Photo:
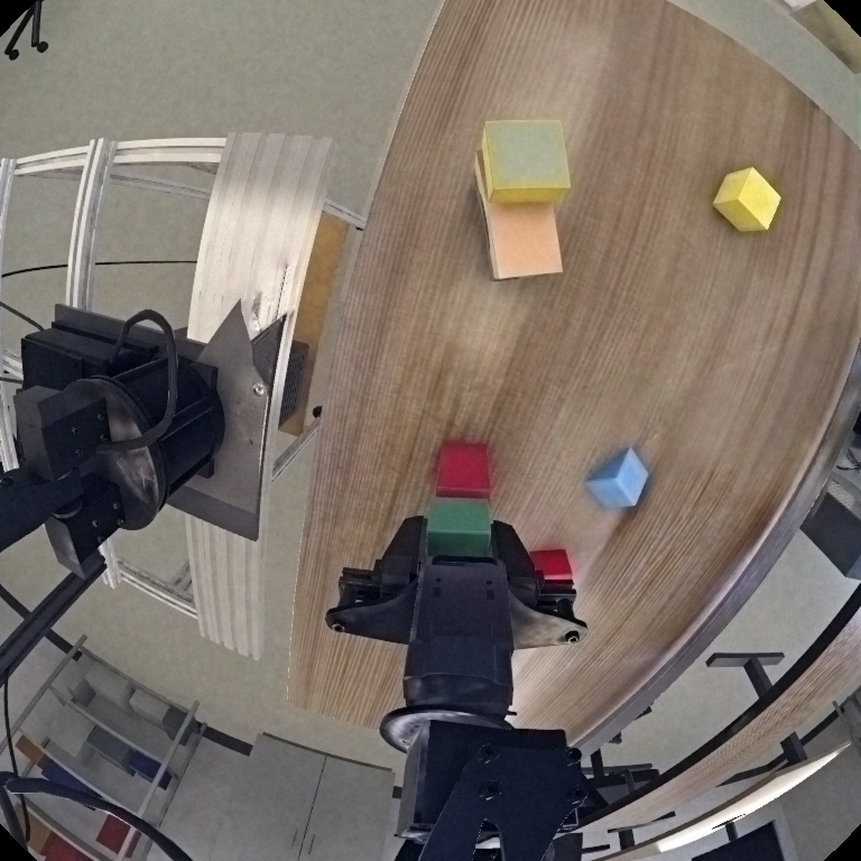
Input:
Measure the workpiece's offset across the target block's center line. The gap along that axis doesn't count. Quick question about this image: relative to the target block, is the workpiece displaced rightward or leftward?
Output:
It's displaced leftward.
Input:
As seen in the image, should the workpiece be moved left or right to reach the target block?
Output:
Right
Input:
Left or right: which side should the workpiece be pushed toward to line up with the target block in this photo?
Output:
right
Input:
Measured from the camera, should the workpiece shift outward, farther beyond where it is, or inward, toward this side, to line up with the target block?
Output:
Inward
